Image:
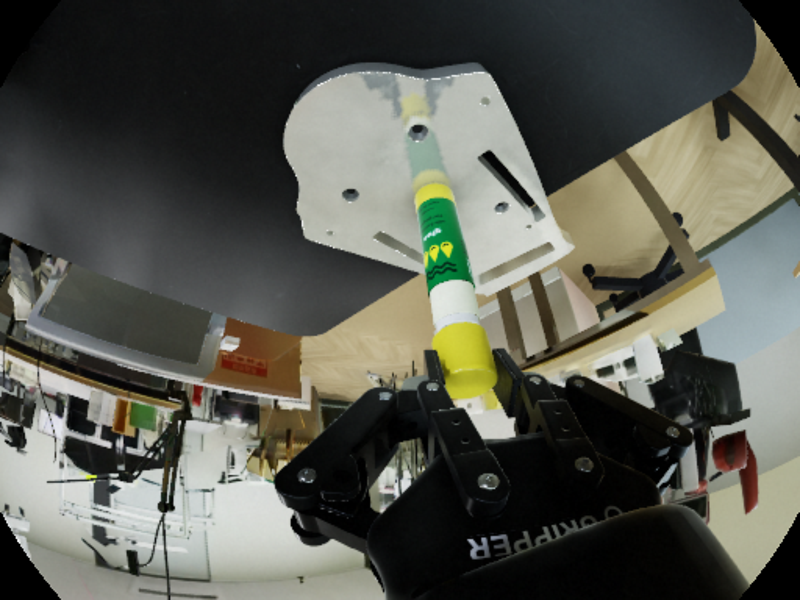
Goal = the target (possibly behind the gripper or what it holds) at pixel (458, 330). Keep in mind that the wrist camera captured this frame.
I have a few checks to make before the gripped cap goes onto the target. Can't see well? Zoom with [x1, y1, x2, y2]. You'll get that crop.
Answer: [370, 270, 530, 430]
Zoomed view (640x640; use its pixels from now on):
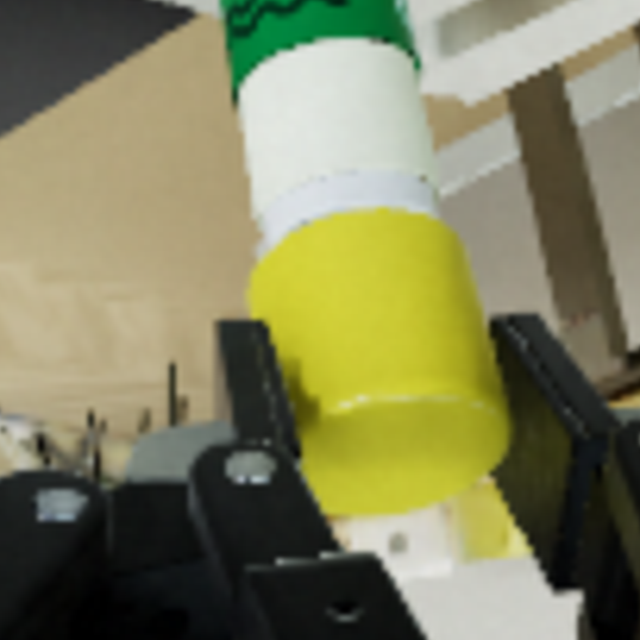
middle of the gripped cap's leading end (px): (358, 282)
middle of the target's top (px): (354, 242)
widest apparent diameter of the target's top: 171 px
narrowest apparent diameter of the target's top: 65 px
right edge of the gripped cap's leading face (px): (468, 260)
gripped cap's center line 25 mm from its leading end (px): (389, 434)
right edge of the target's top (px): (439, 227)
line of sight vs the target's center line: 67.9°
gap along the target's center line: 7.1 mm
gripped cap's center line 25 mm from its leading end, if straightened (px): (384, 457)
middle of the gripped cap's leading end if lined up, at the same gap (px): (361, 288)
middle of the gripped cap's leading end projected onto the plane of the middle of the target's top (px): (351, 236)

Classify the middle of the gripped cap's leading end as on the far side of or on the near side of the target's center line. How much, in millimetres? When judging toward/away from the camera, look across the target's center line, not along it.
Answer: Unclear from this view: somewhere between 8.0 mm to the near side and 3.0 mm to the far side. I'd look again from closer, or from another side.

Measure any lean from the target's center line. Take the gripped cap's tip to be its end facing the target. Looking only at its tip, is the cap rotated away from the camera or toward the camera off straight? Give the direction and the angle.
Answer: Away from the camera, 17.6°

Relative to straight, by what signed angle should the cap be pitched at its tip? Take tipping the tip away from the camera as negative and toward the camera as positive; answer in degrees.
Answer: +17.6°
